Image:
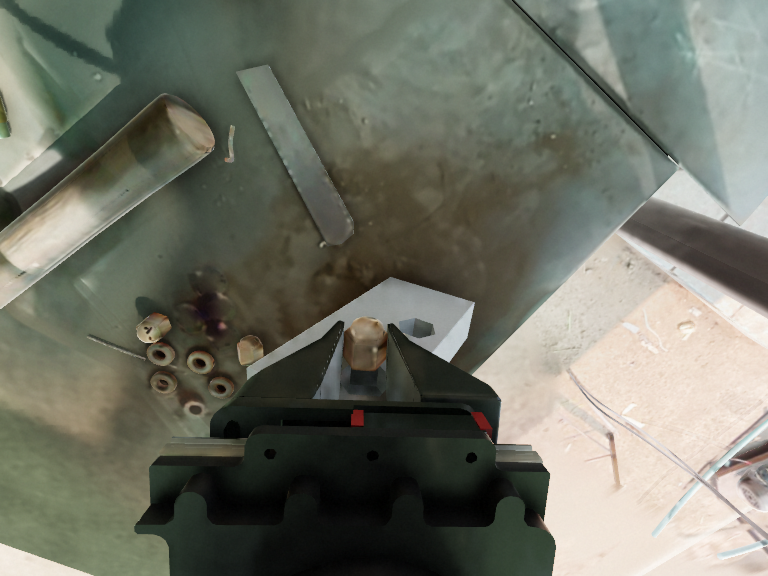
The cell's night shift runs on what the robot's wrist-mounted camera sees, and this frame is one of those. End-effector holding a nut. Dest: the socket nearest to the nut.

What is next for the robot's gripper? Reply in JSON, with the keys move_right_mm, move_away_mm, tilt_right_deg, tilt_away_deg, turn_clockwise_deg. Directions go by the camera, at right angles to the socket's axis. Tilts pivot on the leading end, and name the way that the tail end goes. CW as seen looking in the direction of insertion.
{"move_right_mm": 1.0, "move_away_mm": -5.2, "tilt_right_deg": 0, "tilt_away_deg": 5, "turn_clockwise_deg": 0}
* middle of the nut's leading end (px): [364, 359]
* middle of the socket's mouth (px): [364, 378]
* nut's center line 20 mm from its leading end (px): [367, 322]
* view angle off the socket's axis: 52°
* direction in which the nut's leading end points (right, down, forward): [-0.10, 0.86, 0.49]
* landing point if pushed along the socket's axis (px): [363, 371]
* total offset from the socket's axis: 5.3 mm
